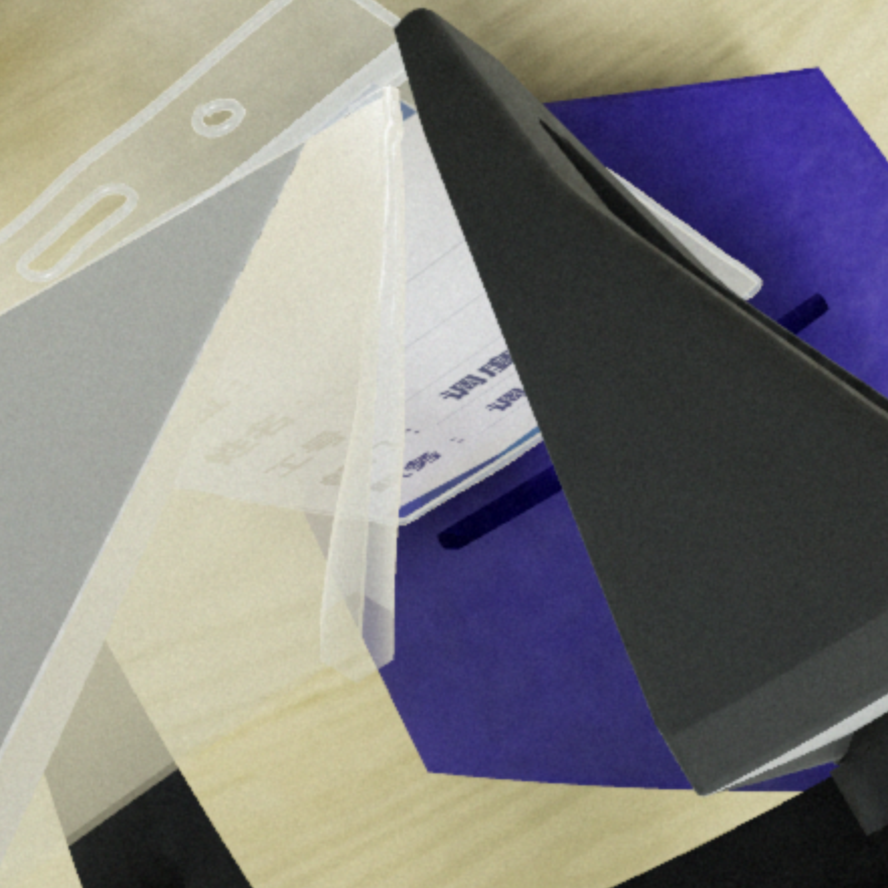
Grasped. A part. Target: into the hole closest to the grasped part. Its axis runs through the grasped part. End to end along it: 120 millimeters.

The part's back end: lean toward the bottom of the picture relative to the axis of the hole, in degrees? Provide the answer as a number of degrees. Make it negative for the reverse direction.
-1
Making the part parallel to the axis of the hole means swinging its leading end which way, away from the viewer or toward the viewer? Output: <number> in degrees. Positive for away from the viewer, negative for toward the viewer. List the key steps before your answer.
Leading end at (577, 415)
50 mm back along its center line: (419, 360)
If it were straight, that would be at (458, 381)
The difference has a component of 44.8 px away from the viewer
At about 6.87 px/mm, that's 44.8 / 6.87 = 6.5 mm
Its back end leans asin(6.5 / 50) = 7° that way, so its leading end points toward the viewer
=> 7
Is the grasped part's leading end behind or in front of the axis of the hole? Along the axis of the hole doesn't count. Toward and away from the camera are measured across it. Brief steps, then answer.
Leading end at (577, 415), hole at (630, 432)
Gap along the axis ≈ 8.2 mm
Pushed straight in, it lands at (592, 419)
Its miss has a component of 39.5 px away from the viewer
Scale that way ≈ 5.6 px/mm
Offset = 39.5 / 5.6 = 7.1 mm
=> behind
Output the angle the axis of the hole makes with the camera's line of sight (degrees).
17
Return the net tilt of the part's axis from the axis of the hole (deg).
8
